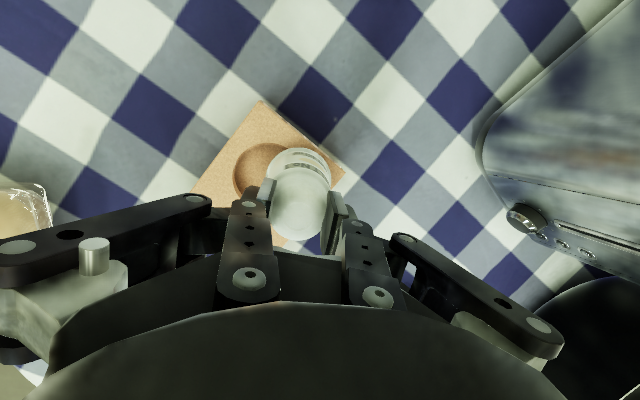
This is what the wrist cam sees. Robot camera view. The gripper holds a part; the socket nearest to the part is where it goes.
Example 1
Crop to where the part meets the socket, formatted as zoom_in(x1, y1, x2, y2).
zoom_in(190, 60, 390, 260)
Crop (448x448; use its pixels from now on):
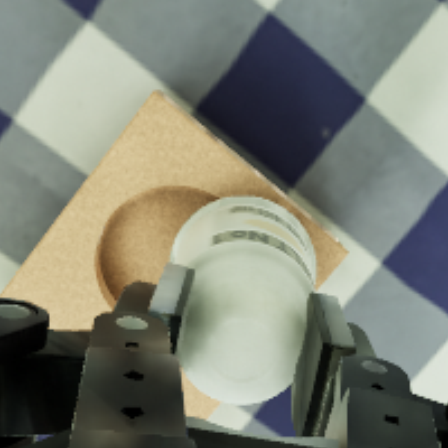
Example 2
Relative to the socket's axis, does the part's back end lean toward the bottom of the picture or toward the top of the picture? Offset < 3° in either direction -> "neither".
neither
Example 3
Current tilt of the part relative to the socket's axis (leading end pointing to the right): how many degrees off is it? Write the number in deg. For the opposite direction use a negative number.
4
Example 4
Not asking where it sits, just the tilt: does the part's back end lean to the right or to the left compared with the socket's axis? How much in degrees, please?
4° left
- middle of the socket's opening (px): (177, 266)
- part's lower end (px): (243, 268)
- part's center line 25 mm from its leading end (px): (243, 290)
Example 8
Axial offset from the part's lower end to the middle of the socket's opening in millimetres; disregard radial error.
Unclear when looking along the axis: roughly 0 to 14 mm. A side view would settle it.
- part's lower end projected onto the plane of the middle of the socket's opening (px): (242, 266)
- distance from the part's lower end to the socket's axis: 20 mm
